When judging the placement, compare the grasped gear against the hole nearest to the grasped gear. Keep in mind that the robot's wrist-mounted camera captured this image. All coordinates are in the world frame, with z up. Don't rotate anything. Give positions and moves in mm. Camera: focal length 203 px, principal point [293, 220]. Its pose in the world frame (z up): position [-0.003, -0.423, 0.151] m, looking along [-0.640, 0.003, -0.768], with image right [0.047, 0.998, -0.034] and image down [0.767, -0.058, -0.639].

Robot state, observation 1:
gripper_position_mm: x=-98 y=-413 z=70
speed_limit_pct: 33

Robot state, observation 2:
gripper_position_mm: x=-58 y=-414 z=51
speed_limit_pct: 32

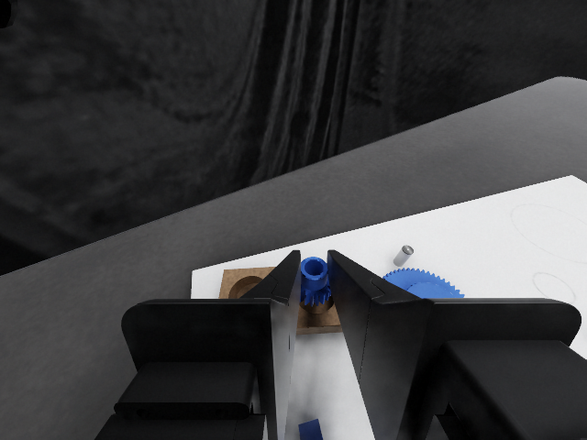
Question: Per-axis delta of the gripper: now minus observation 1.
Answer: x=40 y=-1 z=-19

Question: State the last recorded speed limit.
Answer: 32%

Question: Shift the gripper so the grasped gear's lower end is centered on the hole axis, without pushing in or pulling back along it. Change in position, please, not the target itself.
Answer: x=1 y=2 z=0

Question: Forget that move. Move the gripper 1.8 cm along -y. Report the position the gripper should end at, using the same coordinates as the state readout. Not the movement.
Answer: x=-58 y=-432 z=51
